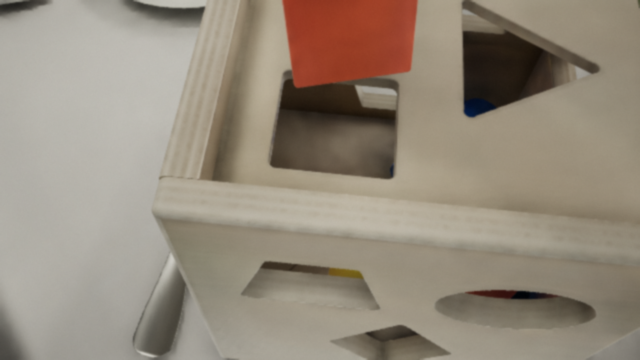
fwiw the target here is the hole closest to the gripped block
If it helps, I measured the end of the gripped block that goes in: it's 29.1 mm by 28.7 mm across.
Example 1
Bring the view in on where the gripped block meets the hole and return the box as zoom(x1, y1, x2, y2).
zoom(200, 0, 500, 300)
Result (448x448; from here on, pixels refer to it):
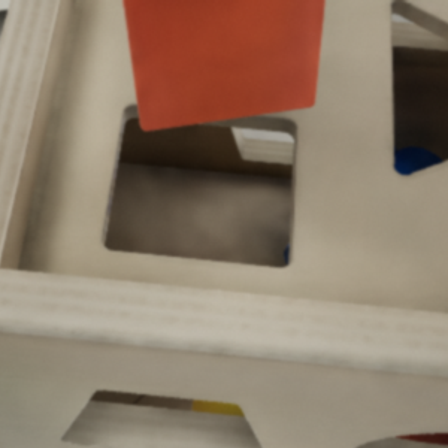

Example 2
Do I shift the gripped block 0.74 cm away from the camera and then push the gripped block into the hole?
Not yet. That move goes the wrong way. Tilt the gripped block's tail end 5 deg right and 4 deg toward the camera, pivoting on its leading end. Roll it 14 deg clockwise, as seen from its tail end. Shift the gripped block 0.74 cm toward the camera. Then push it straight in.

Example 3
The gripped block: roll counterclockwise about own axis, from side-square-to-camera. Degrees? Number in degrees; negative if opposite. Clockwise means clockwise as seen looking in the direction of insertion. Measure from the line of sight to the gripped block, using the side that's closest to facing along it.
8

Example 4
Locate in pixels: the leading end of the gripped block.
[215, 62]

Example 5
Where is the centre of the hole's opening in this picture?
[203, 181]

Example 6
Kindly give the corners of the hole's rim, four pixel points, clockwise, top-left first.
[125, 103], [297, 120], [291, 268], [100, 249]

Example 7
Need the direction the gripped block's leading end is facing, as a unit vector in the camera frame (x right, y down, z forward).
[0.06, 0.56, 0.83]

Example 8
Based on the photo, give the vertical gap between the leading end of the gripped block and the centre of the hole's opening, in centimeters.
2.46 cm

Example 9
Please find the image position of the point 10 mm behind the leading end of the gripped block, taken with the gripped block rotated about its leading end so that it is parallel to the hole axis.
[219, 18]
